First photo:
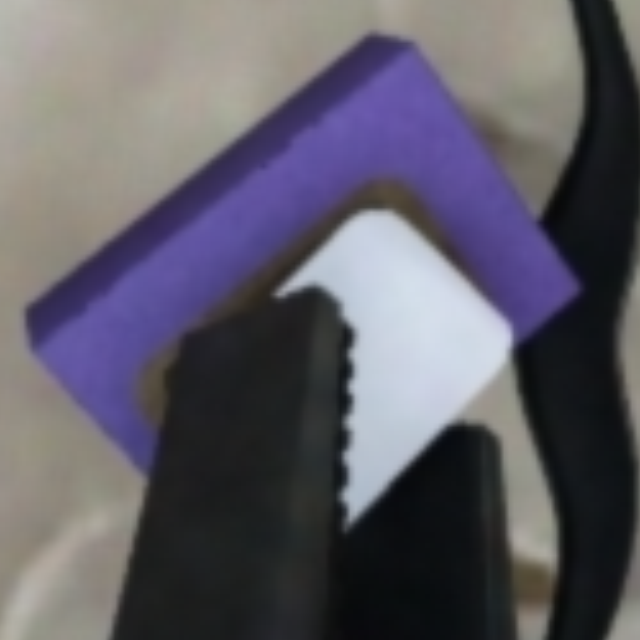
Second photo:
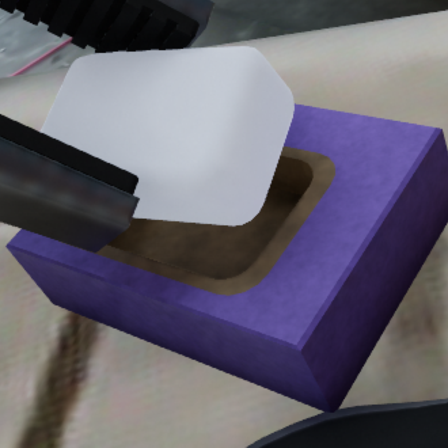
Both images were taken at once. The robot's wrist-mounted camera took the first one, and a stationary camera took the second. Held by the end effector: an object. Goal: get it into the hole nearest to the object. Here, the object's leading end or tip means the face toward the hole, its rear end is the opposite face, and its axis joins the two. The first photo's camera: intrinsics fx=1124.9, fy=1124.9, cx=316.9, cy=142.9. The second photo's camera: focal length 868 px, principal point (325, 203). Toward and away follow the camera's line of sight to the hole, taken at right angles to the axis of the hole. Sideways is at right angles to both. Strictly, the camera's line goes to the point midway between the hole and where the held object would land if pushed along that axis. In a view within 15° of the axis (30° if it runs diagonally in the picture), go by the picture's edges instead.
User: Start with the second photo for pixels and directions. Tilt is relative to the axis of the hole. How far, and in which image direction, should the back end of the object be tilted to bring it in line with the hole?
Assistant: 14° to the right

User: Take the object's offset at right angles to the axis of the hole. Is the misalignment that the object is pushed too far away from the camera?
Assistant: Yes

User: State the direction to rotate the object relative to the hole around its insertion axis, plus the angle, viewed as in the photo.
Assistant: clockwise, 9°

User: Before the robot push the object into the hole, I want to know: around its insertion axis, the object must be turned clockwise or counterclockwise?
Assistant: Clockwise

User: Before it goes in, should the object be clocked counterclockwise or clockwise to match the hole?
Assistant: clockwise

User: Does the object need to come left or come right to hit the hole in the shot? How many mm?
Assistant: Left, 3.0 mm

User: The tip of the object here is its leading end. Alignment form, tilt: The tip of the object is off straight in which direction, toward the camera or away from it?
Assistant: The tip is off straight by 8° away from the camera.

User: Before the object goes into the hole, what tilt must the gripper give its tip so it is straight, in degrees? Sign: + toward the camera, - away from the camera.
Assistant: +8°

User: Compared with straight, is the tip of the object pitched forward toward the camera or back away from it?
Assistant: The tip is pitched back away from the camera.
